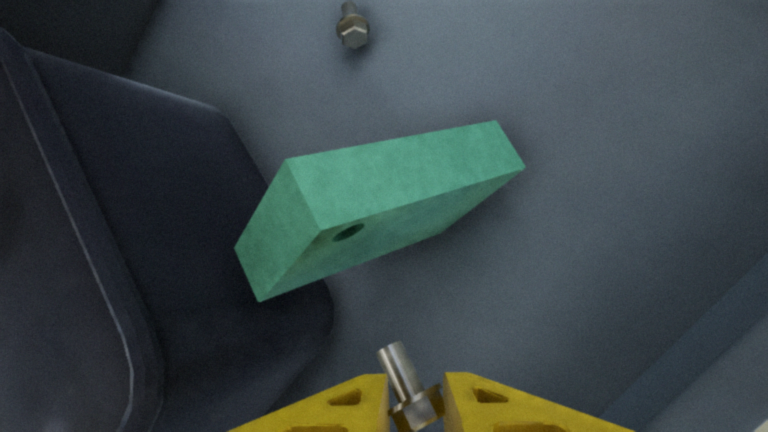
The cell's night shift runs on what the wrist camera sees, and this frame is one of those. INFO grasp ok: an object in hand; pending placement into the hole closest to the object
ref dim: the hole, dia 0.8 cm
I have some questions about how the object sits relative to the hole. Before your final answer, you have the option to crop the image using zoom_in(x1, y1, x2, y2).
zoom_in(200, 152, 480, 432)
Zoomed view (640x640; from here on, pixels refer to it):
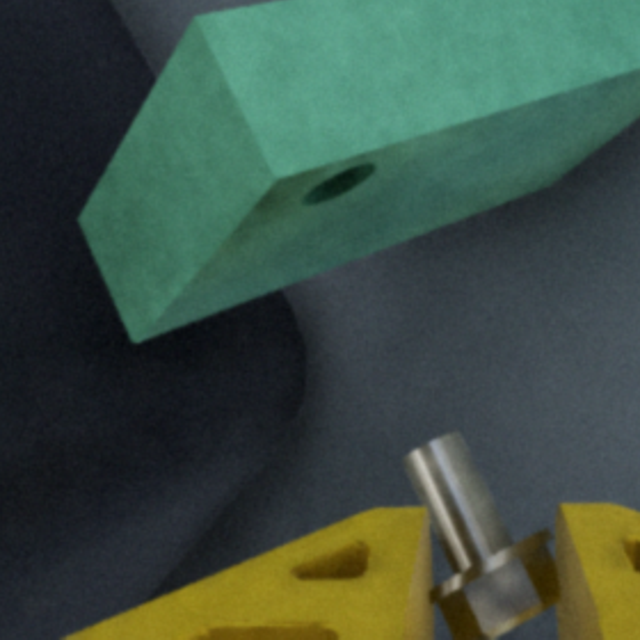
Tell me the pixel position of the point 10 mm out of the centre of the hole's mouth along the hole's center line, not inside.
[386, 277]
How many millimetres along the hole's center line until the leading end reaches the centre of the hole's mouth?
25.3 mm
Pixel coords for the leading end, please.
[430, 446]
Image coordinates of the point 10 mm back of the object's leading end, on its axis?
[480, 550]
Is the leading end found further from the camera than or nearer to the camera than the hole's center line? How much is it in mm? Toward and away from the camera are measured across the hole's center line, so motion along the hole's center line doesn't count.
3.0 mm further
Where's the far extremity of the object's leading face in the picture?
[432, 449]
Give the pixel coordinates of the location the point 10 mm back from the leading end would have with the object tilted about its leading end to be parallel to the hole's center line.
[482, 548]
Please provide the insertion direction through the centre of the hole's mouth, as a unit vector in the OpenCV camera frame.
[-0.46, -0.86, 0.23]
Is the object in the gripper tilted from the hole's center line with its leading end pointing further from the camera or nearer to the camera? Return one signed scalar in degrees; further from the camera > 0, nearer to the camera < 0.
8
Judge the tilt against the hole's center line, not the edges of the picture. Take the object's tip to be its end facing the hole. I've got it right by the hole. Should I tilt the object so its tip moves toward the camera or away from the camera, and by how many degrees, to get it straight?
Tip toward the camera, 8°
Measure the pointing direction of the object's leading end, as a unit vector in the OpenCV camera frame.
[-0.44, -0.82, 0.36]
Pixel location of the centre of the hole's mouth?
[339, 184]
